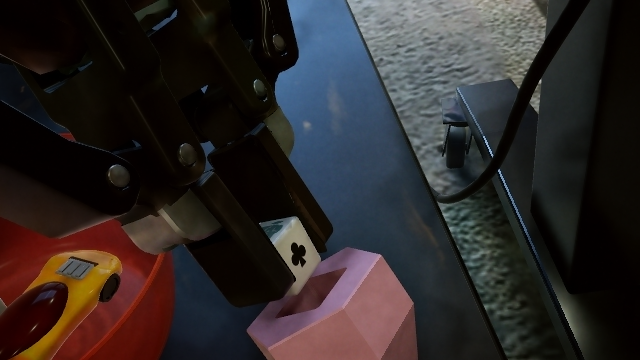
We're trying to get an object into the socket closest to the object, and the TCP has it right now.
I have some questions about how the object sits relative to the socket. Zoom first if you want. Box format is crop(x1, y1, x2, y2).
crop(200, 190, 370, 360)
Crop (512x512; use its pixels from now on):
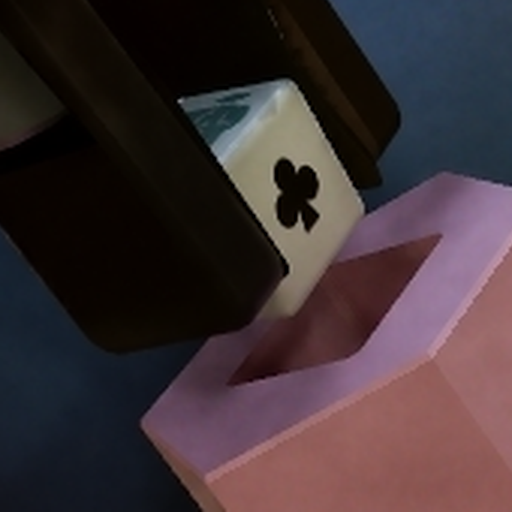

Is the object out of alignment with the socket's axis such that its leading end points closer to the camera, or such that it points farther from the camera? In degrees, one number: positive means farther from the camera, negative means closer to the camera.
8

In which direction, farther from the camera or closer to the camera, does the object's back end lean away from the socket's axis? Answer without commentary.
closer

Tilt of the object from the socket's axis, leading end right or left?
left

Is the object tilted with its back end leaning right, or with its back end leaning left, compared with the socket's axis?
right

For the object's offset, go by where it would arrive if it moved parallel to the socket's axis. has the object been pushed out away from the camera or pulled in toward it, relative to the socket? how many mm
pushed out away from the camera, 2 mm

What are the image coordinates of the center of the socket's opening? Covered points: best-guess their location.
(334, 309)

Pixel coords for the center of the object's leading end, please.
(269, 272)

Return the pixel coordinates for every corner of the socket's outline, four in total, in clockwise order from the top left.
(316, 268), (450, 229), (355, 356), (218, 390)

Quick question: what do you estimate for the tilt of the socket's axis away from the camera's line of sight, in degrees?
71 deg

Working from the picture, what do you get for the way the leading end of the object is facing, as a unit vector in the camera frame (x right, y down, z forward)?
[0.44, 0.84, 0.33]

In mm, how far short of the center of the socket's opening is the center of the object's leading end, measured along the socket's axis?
6 mm

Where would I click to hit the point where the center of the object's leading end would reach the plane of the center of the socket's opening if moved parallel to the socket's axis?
(306, 323)

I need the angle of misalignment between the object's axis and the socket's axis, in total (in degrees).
10 deg
